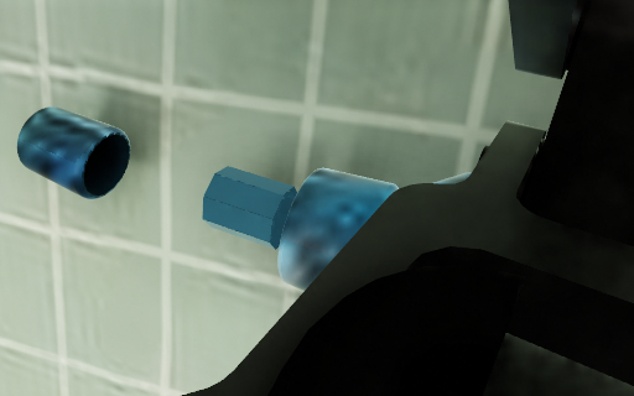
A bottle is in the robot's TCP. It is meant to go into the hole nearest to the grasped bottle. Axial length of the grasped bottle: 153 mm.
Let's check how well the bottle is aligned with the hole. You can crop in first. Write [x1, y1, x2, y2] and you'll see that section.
[0, 20, 370, 390]
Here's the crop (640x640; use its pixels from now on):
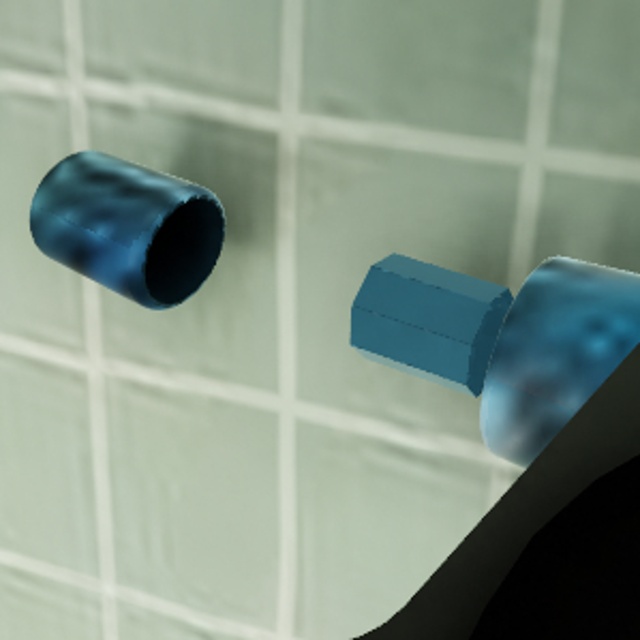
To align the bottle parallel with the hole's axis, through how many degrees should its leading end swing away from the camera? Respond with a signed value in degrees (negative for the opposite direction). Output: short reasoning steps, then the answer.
If it were straight, the bottle would be seen about 70° from end-on
It's seen about 63° from end-on
Its tail end leans 70 - 63 = 7° closer to the camera, so its leading end points farther from the camera
Answer: -7
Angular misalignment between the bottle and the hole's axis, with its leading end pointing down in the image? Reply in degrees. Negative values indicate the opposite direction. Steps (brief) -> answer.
Leading end at [379, 305]
30 mm back along its center line: [588, 376]
If it were straight, that would be at [586, 393]
The difference has a component of 16.2 px up in the image
At about 7.98 px/mm, that's 16.2 / 7.98 = 2.0 mm
Its tail end leans asin(2.0 / 30) = 4° that way, so its leading end points down in the image
Answer: 4
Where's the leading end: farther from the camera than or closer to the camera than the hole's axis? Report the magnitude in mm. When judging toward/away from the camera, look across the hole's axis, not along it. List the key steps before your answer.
Leading end at [379, 305], hole at [186, 251]
Gap along the axis ≈ 30.8 mm
Pushed straight in, it lands at [185, 223]
Its miss has a component of 12.4 px closer to the camera
Scale that way ≈ 4.18 px/mm
Offset = 12.4 / 4.18 = 3.0 mm
Answer: 3.0 mm closer
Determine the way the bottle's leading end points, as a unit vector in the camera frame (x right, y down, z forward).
[-0.92, -0.29, 0.27]
